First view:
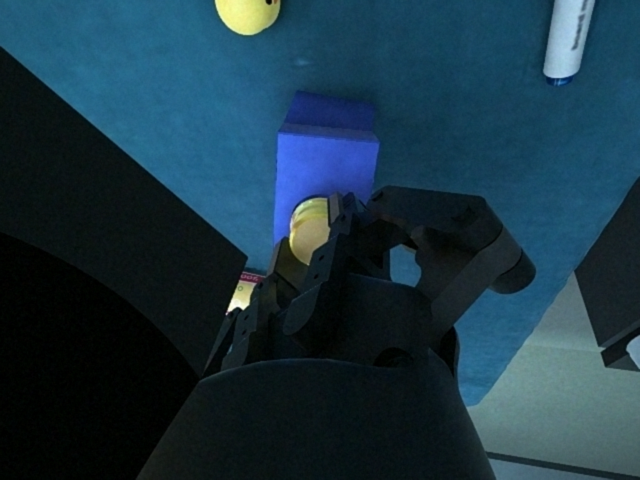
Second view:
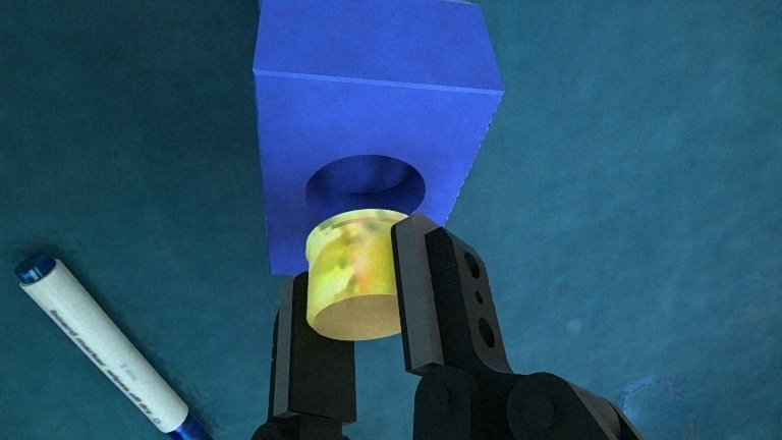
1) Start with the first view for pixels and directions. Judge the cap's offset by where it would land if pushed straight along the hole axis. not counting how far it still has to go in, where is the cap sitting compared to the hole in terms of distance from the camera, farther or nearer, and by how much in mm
nearer, 3.7 mm
